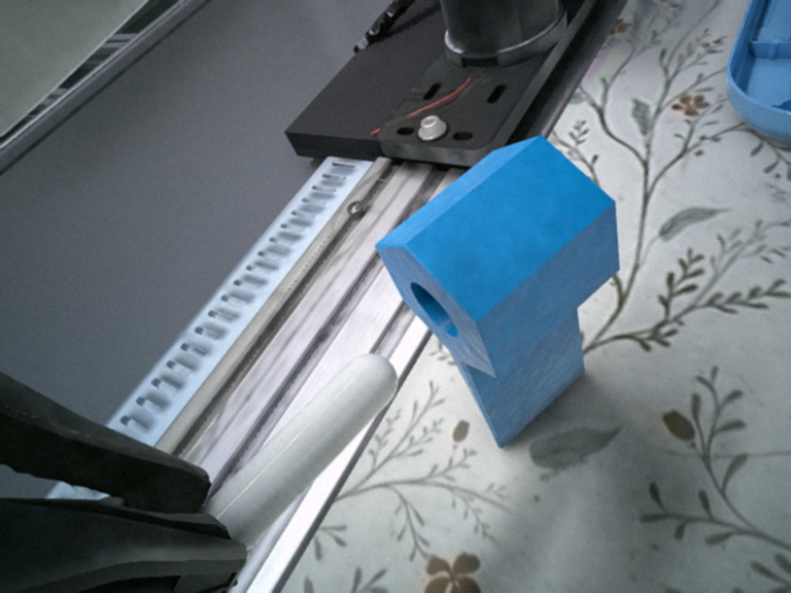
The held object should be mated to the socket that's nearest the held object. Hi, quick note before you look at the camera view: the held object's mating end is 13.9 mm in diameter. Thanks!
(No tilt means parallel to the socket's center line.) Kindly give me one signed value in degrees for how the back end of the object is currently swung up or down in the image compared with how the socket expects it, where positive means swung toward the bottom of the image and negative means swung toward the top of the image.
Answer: +5°
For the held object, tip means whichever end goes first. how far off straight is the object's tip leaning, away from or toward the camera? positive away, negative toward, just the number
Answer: -6°
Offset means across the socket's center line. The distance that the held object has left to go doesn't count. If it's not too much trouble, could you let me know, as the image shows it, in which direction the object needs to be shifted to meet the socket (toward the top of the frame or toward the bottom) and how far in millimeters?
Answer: Toward the top of the frame, 3 mm
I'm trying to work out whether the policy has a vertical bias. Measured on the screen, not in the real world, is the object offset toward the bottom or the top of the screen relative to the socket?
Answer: Bottom
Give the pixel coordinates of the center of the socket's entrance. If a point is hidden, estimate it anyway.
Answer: [433, 309]
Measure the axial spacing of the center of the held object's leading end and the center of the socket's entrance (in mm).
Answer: 16
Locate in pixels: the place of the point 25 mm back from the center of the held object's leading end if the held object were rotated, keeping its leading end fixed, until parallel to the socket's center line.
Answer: [307, 431]
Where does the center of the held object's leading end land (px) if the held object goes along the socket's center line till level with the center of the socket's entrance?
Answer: [440, 318]
